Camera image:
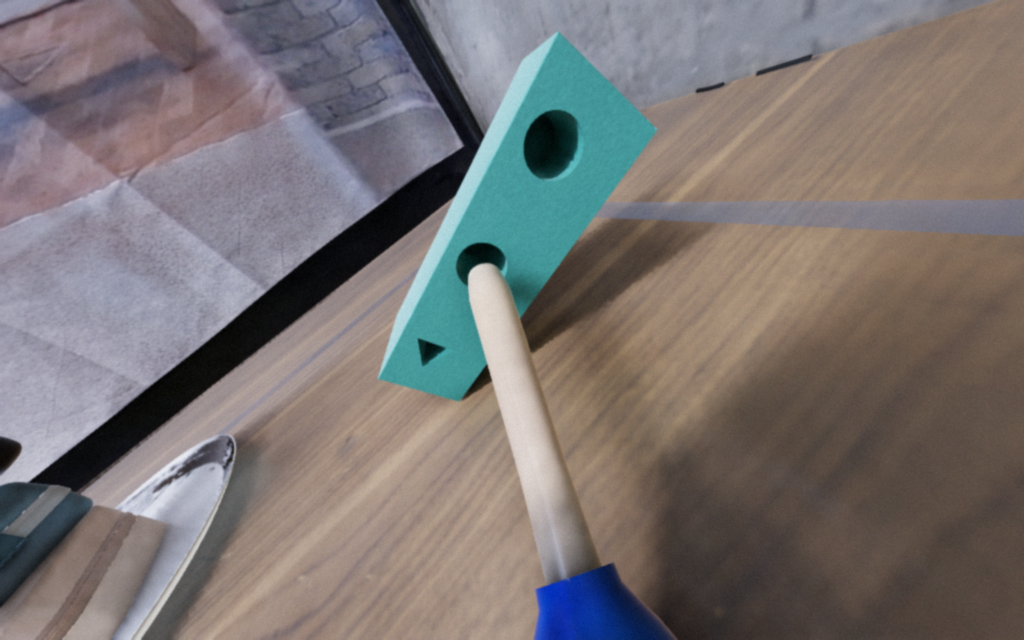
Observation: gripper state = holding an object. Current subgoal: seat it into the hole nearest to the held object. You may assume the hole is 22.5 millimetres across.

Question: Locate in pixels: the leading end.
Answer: (483, 273)
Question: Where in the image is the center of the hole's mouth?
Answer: (482, 267)
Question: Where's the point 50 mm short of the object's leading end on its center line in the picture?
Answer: (513, 371)
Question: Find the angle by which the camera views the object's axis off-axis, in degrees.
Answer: 40 deg
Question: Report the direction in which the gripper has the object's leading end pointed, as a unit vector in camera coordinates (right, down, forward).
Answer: [-0.25, -0.72, 0.64]
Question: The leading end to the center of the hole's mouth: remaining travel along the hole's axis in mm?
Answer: 6 mm
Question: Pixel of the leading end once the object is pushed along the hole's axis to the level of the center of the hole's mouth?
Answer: (482, 267)
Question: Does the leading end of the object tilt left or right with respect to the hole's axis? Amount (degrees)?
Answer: Left, 5 deg
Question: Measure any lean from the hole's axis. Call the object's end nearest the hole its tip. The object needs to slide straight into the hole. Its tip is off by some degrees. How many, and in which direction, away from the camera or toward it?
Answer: 13 degrees, toward the camera.
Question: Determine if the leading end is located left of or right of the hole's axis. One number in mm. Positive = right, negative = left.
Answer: 0
